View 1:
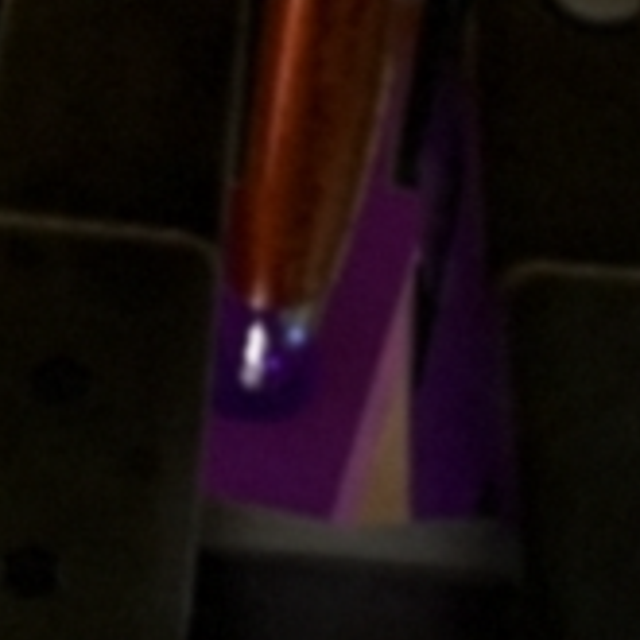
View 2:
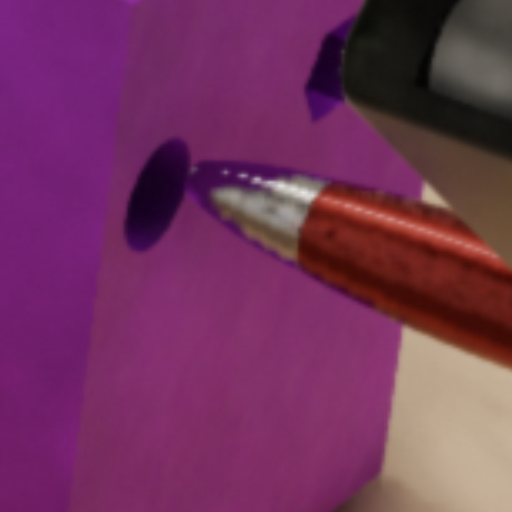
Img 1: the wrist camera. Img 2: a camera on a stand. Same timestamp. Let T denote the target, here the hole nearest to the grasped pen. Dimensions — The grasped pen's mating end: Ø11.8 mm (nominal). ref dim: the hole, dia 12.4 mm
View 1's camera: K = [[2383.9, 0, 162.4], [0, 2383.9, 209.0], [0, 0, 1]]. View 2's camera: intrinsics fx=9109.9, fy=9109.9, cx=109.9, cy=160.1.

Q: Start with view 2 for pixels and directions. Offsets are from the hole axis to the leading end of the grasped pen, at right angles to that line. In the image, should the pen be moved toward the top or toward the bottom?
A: Bottom
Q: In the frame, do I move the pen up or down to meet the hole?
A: down
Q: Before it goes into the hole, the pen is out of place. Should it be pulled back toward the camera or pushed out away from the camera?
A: Pushed out
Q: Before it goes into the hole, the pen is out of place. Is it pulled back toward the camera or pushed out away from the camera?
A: Pulled back
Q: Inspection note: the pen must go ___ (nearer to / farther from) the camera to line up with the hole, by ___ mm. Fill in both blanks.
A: Farther from, 3.5 mm
